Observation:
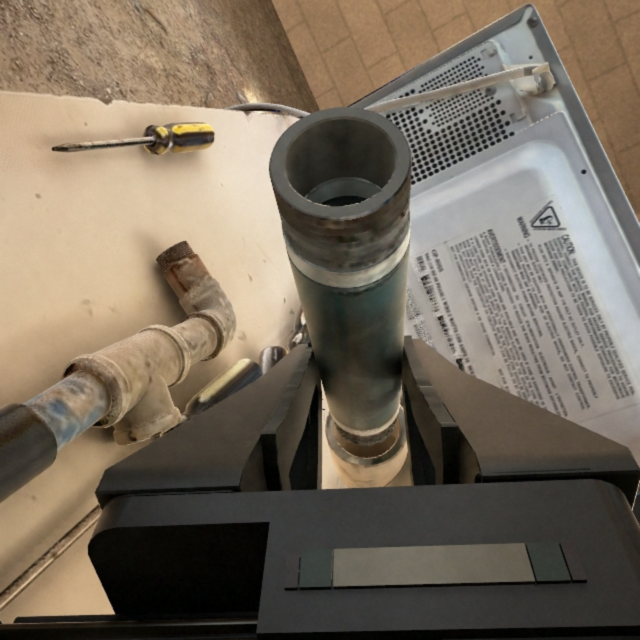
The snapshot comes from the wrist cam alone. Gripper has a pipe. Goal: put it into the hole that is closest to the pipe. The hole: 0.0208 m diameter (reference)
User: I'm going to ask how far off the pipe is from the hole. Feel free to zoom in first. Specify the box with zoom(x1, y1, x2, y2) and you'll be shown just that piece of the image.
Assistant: zoom(260, 250, 490, 480)
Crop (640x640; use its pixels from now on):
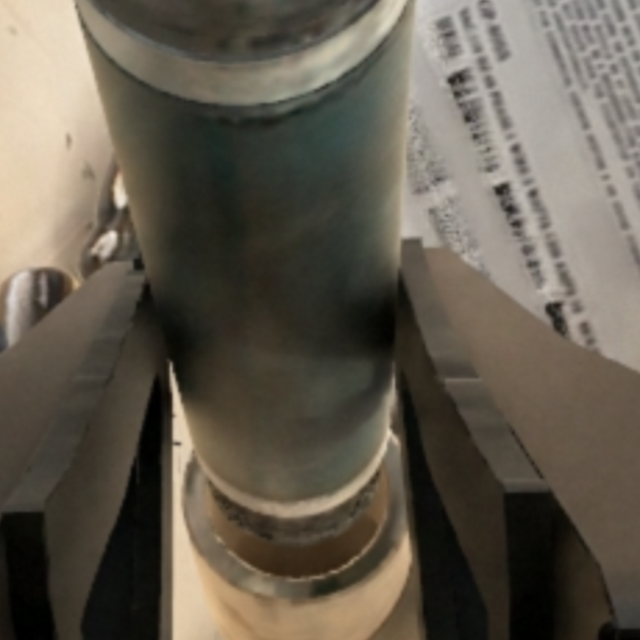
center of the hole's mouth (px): [296, 490]
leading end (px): [293, 461]
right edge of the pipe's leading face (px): [381, 451]
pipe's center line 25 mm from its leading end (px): [285, 386]
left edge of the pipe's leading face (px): [205, 470]
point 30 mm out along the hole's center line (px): [283, 381]
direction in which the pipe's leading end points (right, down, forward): [0.10, 0.44, 0.89]
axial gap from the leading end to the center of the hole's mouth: 8.7 mm
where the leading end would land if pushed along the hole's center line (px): [296, 489]
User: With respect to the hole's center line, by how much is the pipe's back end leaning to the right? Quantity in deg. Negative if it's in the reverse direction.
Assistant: 0
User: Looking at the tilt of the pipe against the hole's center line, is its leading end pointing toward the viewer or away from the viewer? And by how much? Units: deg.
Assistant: 6° away
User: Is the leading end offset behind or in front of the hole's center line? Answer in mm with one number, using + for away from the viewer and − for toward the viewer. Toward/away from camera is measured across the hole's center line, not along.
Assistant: +0.1
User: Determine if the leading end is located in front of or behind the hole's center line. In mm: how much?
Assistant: 0.1 mm behind
